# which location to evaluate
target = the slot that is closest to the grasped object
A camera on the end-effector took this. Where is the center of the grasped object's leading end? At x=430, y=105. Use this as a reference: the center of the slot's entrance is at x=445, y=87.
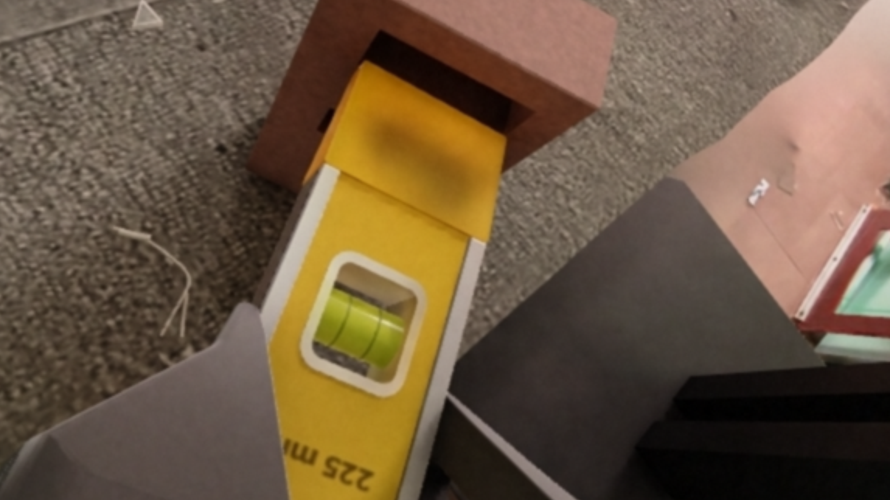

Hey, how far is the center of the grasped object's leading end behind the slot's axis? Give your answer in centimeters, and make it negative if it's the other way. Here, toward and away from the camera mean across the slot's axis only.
0.20
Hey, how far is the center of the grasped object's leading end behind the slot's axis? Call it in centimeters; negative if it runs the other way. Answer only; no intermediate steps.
0.20
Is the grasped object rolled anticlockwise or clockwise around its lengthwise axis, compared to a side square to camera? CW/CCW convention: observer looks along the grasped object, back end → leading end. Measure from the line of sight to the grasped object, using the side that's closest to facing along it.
Clockwise
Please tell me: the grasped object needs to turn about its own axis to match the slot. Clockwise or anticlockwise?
Anticlockwise
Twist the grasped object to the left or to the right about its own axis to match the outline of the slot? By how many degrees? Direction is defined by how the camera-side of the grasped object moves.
2° left
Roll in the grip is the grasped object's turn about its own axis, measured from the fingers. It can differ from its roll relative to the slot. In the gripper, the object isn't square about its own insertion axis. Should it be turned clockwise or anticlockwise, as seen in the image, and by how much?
clockwise, 2°
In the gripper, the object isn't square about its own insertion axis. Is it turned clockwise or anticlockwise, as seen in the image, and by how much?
anticlockwise, 2°
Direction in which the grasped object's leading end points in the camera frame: [0.31, -0.83, 0.46]
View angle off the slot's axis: 54°
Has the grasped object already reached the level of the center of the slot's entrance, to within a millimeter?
No
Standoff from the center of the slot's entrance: 0.50 cm
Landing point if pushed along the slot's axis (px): x=436, y=89
